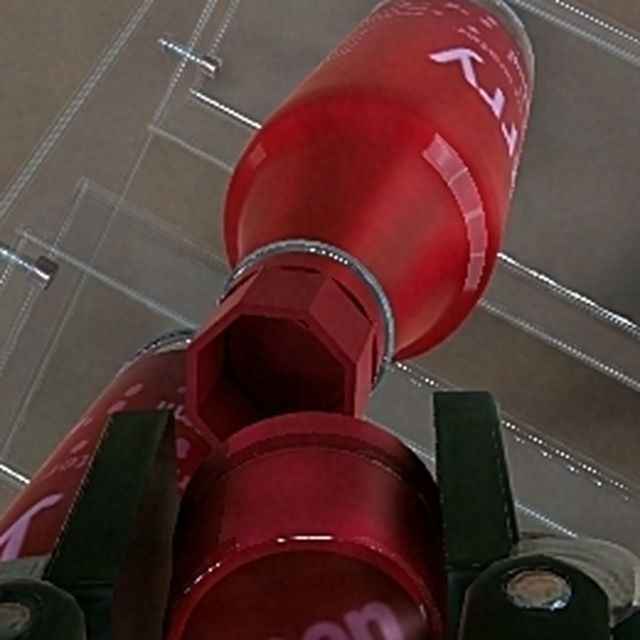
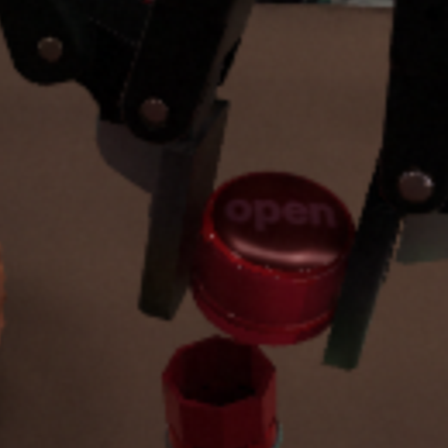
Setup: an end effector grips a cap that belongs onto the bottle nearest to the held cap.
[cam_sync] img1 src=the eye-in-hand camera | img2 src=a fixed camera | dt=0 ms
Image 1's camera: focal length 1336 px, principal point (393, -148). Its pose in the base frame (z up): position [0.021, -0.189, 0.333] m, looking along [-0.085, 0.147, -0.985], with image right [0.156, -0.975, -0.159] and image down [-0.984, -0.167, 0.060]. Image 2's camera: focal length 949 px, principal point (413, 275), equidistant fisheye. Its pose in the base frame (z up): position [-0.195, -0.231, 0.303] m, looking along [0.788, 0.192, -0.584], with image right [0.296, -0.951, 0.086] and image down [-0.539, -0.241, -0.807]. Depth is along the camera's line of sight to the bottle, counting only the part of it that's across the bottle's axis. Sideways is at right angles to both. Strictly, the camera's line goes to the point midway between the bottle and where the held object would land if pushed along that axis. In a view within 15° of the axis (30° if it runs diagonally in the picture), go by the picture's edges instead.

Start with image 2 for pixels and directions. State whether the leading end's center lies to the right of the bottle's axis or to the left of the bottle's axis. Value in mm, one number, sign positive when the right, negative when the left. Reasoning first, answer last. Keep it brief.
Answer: Leading end at (267, 285), bottle at (218, 371)
Gap along the axis ≈ 26.5 mm
Pushed straight on, it lands at (268, 388)
Its miss has a component of 49.3 px to the right
Scale that way ≈ 4.81 px/mm
Offset = 49.3 / 4.81 = 10.2 mm
Final answer: 10.2

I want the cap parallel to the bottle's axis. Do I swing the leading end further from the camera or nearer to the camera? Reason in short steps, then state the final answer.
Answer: Leading end at (267, 285)
10 mm back along its center line: (274, 248)
If it were straight, that would be at (267, 241)
The difference has a component of 6.1 px nearer to the camera
At about 3.13 px/mm, that's 6.1 / 3.13 = 1.9 mm
Its back end leans asin(1.9 / 10) = 11° that way, so its leading end points further from the camera
Final answer: Nearer

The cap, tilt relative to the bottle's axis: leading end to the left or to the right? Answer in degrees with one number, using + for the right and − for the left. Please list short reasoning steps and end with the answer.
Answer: Leading end at (267, 285)
10 mm back along its center line: (274, 248)
If it were straight, that would be at (267, 241)
The difference has a component of 7.3 px to the right
At about 5.52 px/mm, that's 7.3 / 5.52 = 1.3 mm
Its back end leans asin(1.3 / 10) = 7° that way, so its leading end points to the left
Final answer: -7

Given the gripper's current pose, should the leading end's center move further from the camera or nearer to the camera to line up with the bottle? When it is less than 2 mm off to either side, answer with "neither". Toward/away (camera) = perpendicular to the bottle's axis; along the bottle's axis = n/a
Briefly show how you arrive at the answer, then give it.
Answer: Image 2: leading end at (267, 285), bottle at (218, 371)
Image 1: leading end at (311, 532), bottle at (269, 390)
Let g be the gap along the axis, d the offset away from image 2's camera, and s the offset to the right in image 2
s ≈ 10.2 mm
In image 2 it looks 15.6 mm out along the axis: 0.74 g + 0.67 d - 0.02 s = 15.6
In image 1 it looks 9.9 mm out along the axis: 0.48 g - 0.61 d - 0.63 s = 9.9
Solving: g = 26.6 mm, d = -5.8 mm
Final answer: Further
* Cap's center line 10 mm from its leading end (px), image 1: (308, 601)
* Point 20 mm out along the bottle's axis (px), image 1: (225, 471)
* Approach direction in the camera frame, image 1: [0.16, -0.06, 0.99]
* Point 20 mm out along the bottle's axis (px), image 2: (214, 295)
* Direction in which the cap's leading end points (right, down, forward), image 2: [-0.25, 0.67, 0.70]
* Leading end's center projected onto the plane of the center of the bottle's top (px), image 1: (357, 415)
